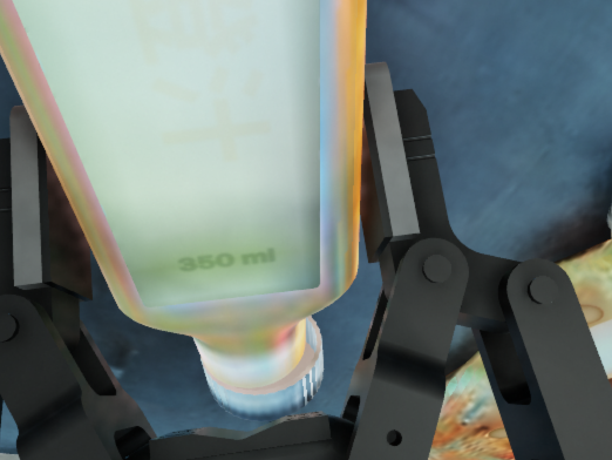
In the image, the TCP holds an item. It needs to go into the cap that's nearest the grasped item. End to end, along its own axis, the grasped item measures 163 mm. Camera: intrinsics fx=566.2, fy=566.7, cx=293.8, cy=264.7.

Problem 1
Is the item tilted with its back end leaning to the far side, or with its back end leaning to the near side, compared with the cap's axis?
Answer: near side
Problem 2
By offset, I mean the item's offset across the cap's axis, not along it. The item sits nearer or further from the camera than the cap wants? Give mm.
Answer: Nearer, 5.6 mm.
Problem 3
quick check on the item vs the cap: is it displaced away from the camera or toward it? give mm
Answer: toward the camera, 5.6 mm
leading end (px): (253, 341)
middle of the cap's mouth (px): (260, 343)
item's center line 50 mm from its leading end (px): (230, 225)
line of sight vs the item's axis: 36 degrees
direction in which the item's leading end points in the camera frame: [0.06, 0.68, 0.73]
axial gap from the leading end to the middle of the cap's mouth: 8.1 mm
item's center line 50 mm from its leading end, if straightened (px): (228, 216)
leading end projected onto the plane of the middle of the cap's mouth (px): (256, 357)
